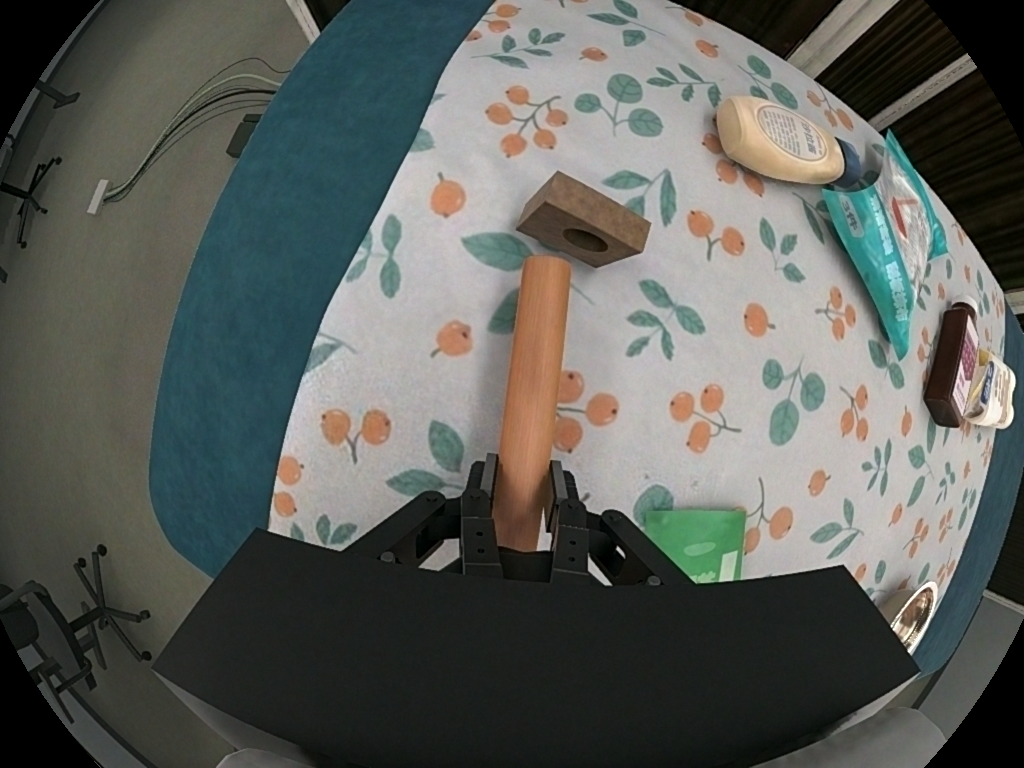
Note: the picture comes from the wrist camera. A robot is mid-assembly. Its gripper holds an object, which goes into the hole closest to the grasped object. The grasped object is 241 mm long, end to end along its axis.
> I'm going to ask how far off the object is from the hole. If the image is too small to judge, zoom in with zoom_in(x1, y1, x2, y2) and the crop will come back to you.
zoom_in(380, 180, 680, 480)
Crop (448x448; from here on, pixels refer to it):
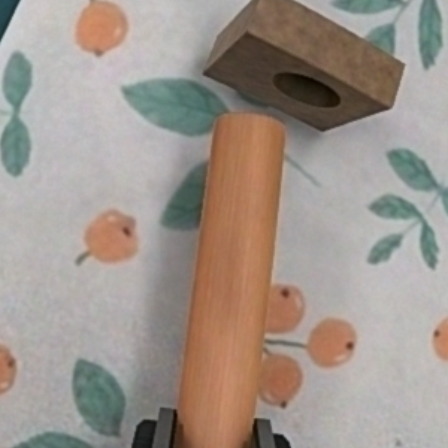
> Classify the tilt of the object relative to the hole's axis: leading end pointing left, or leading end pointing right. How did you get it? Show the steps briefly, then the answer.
Leading end at (250, 123)
50 mm back along its center line: (235, 257)
If it were straight, that would be at (203, 250)
The difference has a component of 31.8 px right
At about 2.83 px/mm, that's 31.8 / 2.83 = 11.2 mm
Its tail end leans asin(11.2 / 50) = 13° that way, so its leading end points left
Final answer: Left
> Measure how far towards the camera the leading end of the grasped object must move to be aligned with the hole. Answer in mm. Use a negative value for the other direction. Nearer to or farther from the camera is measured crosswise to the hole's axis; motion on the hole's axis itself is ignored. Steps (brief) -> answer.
Leading end at (250, 123), hole at (306, 90)
Gap along the axis ≈ 20.8 mm
Pushed straight in, it lands at (268, 75)
Its miss has a component of 1.5 px closer to the camera
Scale that way ≈ 1.01 px/mm
Offset = 1.5 / 1.01 = 1.5 mm
Final answer: -1.5
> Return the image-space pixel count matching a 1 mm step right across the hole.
2.7
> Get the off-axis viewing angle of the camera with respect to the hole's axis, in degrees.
67°
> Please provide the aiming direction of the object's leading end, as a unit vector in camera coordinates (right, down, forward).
[0.12, -0.99, 0.02]
